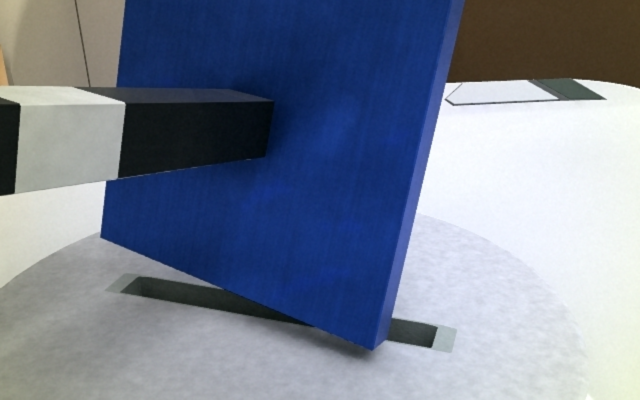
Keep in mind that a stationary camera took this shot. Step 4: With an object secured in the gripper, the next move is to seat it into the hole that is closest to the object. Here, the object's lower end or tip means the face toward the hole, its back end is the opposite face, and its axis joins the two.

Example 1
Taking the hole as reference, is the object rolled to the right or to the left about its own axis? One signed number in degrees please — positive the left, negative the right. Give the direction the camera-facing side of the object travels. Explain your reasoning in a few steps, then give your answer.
Across its lower end, its midline runs from (110, 235) to (379, 345)
Matched to the hole, that would run from (90, 241) to (390, 333)
So it's rolled about 11° to the left
So: 11

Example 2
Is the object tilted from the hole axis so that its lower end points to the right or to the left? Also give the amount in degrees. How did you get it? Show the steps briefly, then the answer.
Lower end at (230, 284)
50 mm back along its center line: (266, 66)
If it were straight, that would be at (215, 66)
The difference has a component of 51.2 px to the right
At about 4.89 px/mm, that's 51.2 / 4.89 = 10.5 mm
Its back end leans asin(10.5 / 50) = 12° that way, so its lower end points to the left
So: left, 12 degrees

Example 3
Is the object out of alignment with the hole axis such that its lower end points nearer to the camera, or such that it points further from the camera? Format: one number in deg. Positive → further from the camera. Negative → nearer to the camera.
-7

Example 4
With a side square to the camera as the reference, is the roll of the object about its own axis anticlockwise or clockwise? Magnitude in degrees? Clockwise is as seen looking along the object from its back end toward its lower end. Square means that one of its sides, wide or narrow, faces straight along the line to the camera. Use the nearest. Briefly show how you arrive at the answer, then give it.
Across its lower end, its midline runs from (110, 235) to (379, 345)
Square to the camera, that would run from (61, 259) to (391, 307)
So it's rolled about 33° clockwise
So: clockwise, 33 degrees
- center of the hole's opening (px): (271, 308)
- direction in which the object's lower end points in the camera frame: [-0.18, 0.95, 0.25]
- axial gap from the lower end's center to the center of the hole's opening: 6.9 mm
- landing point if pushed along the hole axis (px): (232, 310)
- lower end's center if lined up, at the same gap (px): (270, 282)
